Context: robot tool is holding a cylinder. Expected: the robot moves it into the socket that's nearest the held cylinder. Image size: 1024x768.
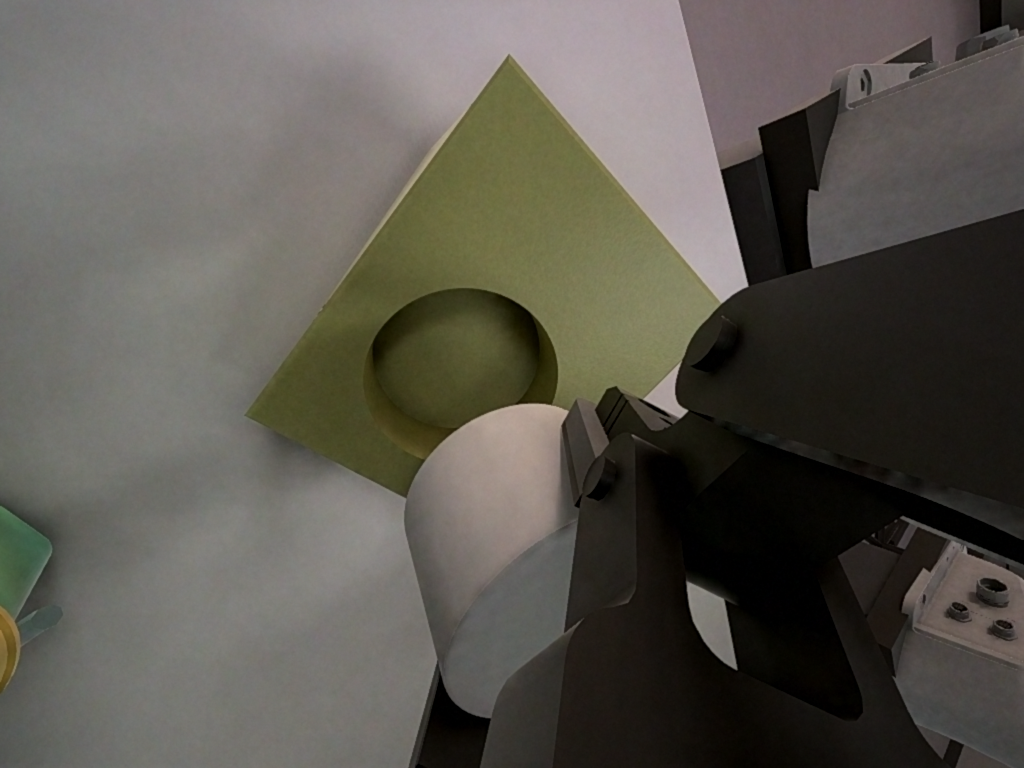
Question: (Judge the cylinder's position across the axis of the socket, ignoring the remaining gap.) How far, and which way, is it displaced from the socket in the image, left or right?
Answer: 4.6 mm right

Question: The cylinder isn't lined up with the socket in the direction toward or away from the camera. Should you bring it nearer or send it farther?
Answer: Nearer

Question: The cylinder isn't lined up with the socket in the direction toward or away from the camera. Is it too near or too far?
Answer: Too far

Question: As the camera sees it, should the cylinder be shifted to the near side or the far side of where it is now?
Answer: the near side

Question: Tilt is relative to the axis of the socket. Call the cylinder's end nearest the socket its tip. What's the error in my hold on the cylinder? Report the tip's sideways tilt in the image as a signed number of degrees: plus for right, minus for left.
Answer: -12°

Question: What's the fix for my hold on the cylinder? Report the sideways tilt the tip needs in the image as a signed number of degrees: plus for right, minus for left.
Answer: 12°

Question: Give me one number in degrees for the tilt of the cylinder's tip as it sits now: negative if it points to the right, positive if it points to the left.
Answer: +12°

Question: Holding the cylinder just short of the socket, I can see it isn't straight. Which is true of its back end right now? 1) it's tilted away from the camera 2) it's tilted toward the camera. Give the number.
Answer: 1

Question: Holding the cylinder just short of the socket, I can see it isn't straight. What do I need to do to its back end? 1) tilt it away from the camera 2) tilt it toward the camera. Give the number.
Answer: 2

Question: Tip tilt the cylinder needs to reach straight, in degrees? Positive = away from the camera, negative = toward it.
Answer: +4°
